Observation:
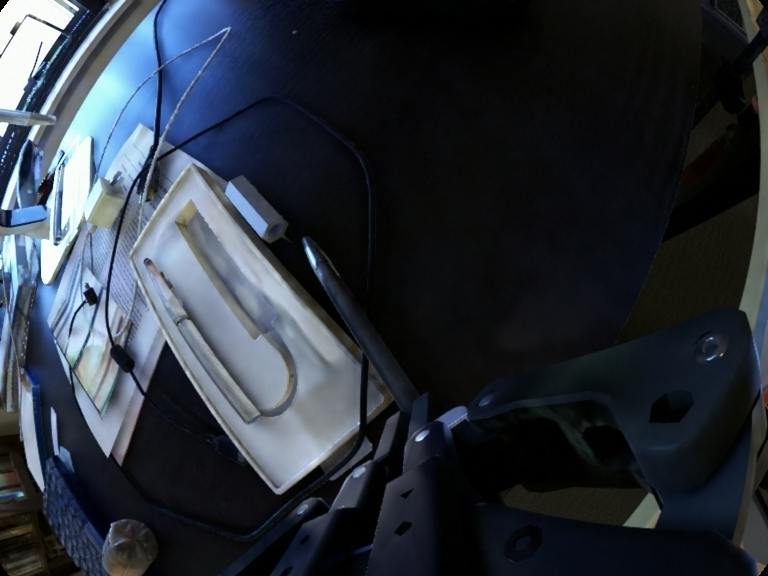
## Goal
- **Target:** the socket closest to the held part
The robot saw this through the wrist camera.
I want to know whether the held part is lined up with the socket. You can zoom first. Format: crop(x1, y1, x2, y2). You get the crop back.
crop(250, 190, 370, 310)
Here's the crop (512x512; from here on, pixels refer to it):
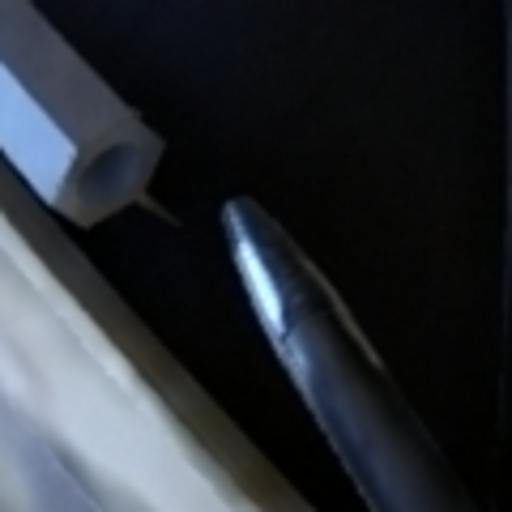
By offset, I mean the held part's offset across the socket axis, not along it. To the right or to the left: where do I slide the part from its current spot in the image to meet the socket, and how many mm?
To the left, 8 mm
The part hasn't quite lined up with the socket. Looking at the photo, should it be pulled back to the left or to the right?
It should be pulled back to the left.
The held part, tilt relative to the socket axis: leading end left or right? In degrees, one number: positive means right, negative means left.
10
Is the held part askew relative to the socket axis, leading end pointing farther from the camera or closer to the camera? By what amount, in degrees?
Farther, 9°
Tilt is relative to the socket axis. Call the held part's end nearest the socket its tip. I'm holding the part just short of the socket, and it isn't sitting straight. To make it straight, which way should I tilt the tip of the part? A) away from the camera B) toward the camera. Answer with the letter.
B
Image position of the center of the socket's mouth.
(110,174)
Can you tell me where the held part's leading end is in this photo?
(238,209)
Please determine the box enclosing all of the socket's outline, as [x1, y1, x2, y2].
[76, 142, 142, 206]
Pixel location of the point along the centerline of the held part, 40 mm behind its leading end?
(395,464)
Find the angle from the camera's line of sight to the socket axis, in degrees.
55°
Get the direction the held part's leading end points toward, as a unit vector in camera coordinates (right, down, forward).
[-0.53, -0.74, 0.41]
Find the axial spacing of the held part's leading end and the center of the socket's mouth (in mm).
16 mm
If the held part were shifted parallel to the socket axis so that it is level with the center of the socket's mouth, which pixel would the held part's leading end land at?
(162,130)
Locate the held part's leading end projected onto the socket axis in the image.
(183,255)
